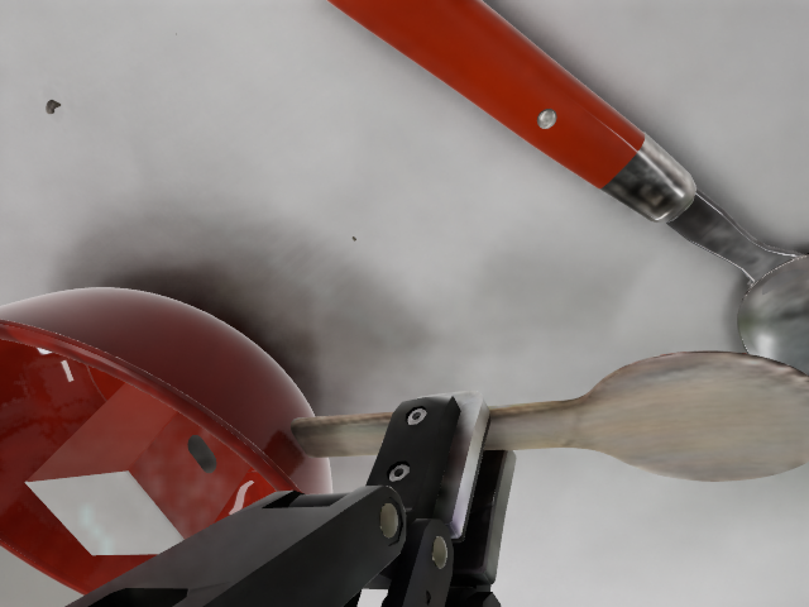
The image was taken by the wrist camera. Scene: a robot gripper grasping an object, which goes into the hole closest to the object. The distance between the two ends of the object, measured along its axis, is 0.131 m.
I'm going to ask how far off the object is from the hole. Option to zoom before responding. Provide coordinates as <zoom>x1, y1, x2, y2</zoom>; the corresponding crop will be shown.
<zoom>140, 247, 500, 607</zoom>
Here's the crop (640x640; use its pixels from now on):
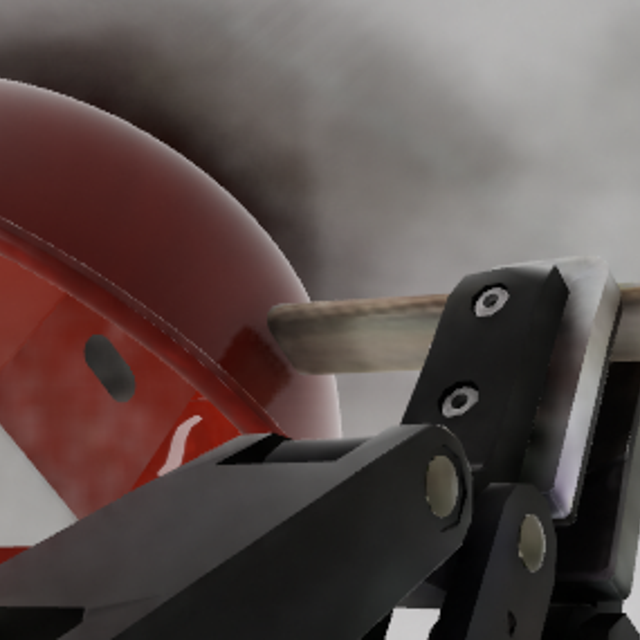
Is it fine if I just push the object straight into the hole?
Not yet. Swing the object's back end 3 degrees up in the image and 3 degrees away from the camera, pivoting on its leading end. Move the object 1 mm down in the image and 3 mm away from the camera. Then push it straight in.
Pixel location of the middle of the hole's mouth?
(110, 368)
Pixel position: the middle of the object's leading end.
(286, 340)
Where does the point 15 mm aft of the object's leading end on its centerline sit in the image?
(358, 337)
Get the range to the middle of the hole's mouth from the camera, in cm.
22.7 cm
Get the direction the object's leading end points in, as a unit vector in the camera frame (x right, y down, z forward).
[-0.83, 0.15, 0.54]
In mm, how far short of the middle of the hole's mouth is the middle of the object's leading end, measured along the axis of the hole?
44 mm
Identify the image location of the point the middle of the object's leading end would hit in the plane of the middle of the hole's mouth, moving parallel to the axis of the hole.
(96, 364)
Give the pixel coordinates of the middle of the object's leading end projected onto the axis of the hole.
(300, 345)
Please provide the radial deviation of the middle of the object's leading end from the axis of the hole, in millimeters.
4
